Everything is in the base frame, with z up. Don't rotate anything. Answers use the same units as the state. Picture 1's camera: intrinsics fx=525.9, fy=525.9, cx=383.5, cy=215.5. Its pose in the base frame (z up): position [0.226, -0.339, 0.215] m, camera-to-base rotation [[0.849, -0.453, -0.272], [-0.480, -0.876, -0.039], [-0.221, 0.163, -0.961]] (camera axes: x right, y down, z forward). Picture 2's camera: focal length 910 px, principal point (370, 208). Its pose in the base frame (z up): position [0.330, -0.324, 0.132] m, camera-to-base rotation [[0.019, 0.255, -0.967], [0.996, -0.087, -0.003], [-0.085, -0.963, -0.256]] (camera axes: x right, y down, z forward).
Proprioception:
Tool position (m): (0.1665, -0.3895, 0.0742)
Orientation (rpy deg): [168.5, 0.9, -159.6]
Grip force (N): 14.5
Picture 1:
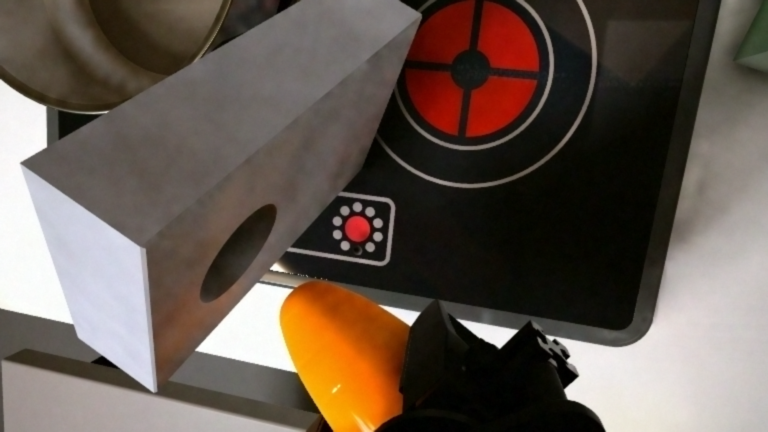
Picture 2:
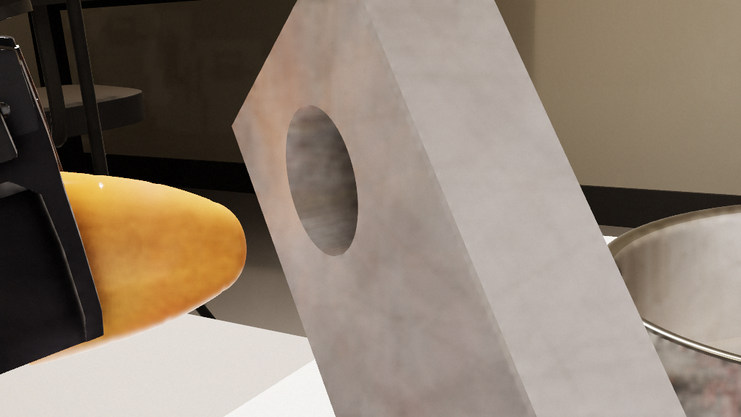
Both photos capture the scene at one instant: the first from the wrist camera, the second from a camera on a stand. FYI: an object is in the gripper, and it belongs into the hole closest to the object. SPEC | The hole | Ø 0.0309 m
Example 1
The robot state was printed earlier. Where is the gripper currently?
(0.1665, -0.3895, 0.0742)
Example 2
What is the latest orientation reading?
[168.5, 0.9, -159.6]
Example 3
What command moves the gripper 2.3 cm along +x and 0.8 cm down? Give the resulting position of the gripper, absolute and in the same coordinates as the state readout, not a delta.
(0.1895, -0.3895, 0.0662)
